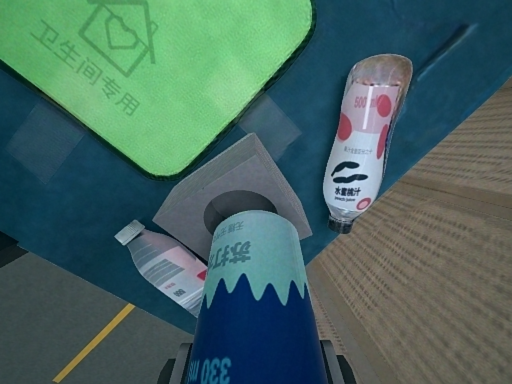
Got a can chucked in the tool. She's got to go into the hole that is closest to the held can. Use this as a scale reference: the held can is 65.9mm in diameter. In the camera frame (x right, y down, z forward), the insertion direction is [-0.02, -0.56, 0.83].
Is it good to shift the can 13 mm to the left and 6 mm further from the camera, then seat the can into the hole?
Not yet. Swing the can's tail end 9 degrees nearer to the camera, pivoting on its leading end. Then make that move, and push it straight in.
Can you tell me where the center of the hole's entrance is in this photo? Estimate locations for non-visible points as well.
(241, 221)
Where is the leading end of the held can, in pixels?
(255, 230)
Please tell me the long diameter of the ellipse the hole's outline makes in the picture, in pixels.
75 px
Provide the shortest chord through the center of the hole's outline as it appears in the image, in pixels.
55 px
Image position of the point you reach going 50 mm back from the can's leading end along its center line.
(256, 298)
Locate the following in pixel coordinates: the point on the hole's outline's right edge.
(278, 221)
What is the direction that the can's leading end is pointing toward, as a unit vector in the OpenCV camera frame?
[-0.01, -0.68, 0.73]
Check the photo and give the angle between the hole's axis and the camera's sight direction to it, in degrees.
43 degrees
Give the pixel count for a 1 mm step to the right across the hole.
1.1
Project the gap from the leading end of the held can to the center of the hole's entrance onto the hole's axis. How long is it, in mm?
18 mm
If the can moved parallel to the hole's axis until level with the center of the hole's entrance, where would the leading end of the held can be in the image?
(255, 216)
